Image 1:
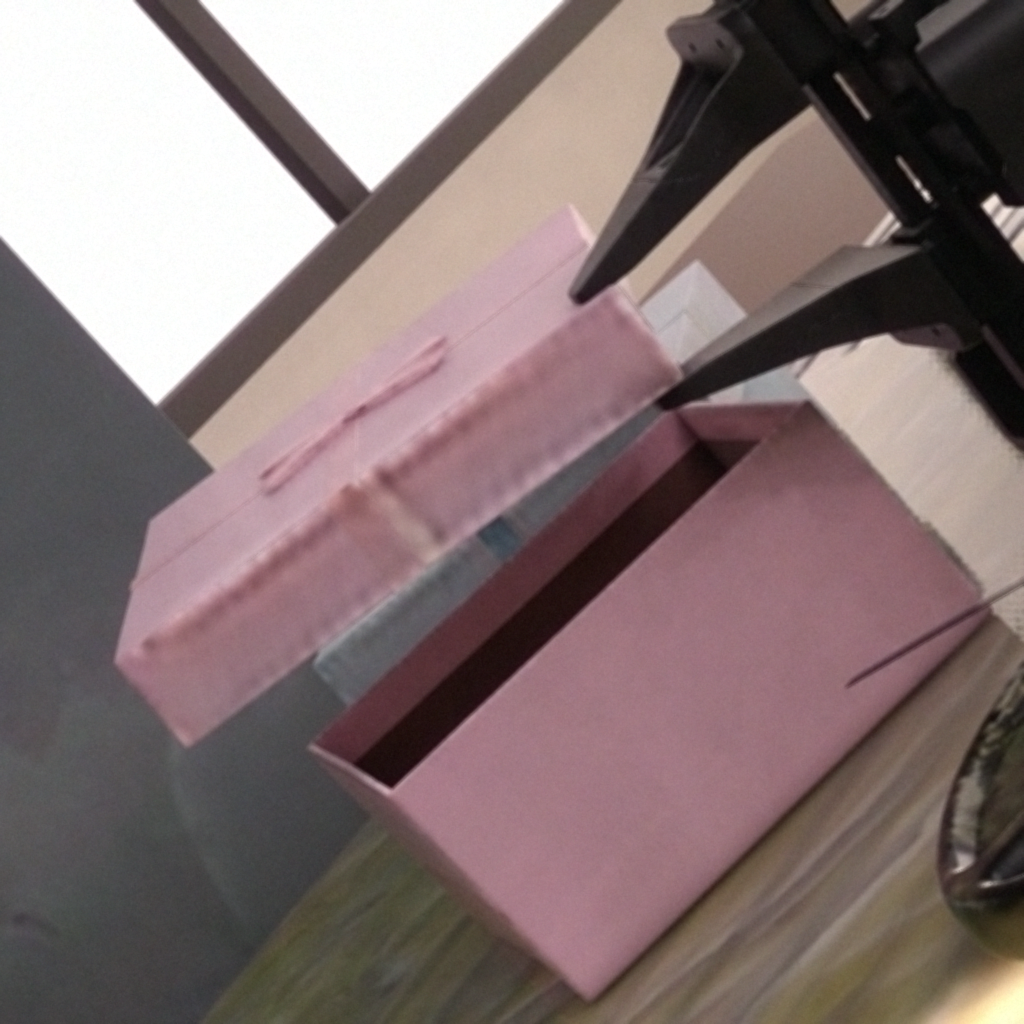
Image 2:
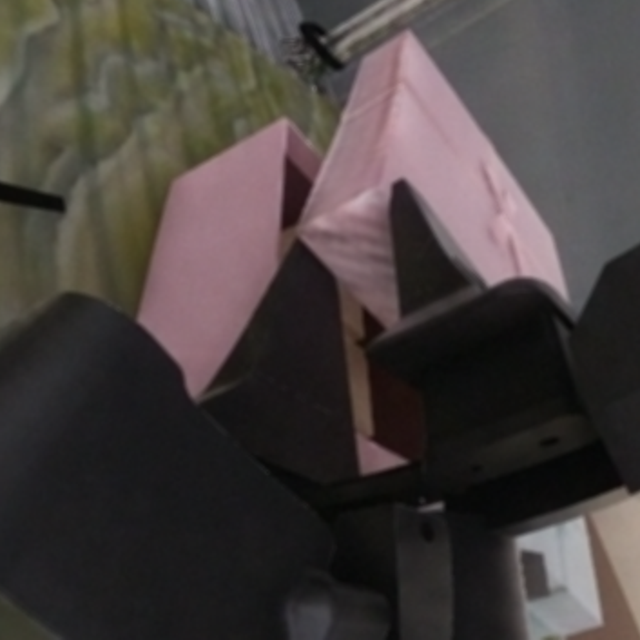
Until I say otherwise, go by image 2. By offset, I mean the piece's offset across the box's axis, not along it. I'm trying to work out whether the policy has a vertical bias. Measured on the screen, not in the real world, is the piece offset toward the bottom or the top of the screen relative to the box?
Top

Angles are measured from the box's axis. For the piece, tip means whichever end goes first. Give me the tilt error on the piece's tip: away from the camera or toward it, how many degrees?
Away from the camera, 5°

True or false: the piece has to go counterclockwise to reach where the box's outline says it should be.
True.

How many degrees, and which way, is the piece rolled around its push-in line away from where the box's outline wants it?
14° clockwise.

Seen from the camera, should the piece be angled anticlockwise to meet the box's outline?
Yes
